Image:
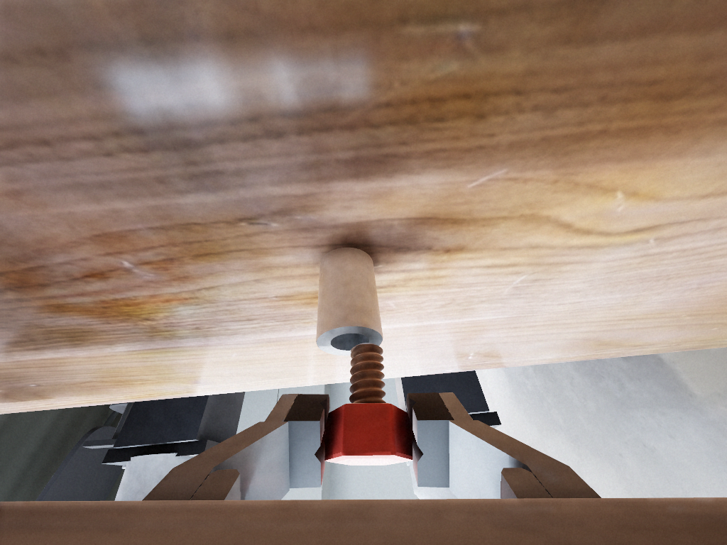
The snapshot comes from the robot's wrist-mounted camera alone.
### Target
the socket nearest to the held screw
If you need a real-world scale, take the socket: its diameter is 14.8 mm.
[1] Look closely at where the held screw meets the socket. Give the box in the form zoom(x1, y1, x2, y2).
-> zoom(280, 260, 510, 490)
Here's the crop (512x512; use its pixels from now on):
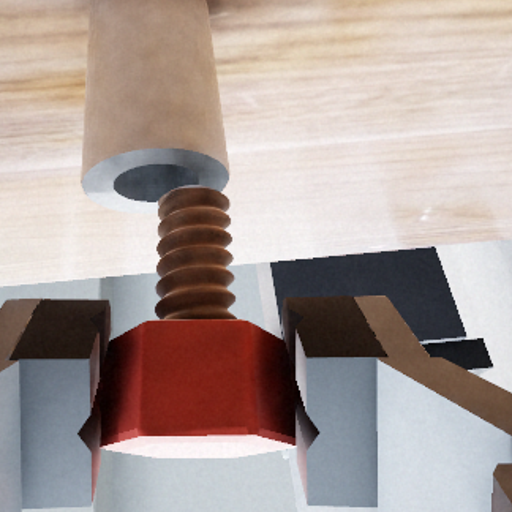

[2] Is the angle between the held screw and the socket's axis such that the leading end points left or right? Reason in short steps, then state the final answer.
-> Leading end at x=194, y=198
30 mm back along its center line: x=197, y=410
If it were straight, that would be at x=212, y=410
The difference has a component of 15.6 px left
At about 7.45 px/mm, that's 15.6 / 7.45 = 2.1 mm
Its rear end leans asin(2.1 / 30) = 4° that way, so its leading end points right
So: right

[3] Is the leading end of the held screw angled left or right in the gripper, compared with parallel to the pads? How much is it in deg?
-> 0°
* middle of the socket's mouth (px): x=156, y=184
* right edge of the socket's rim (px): x=199, y=180
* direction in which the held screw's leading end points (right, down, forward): [0.00, -0.74, 0.67]
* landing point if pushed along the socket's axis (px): x=192, y=182
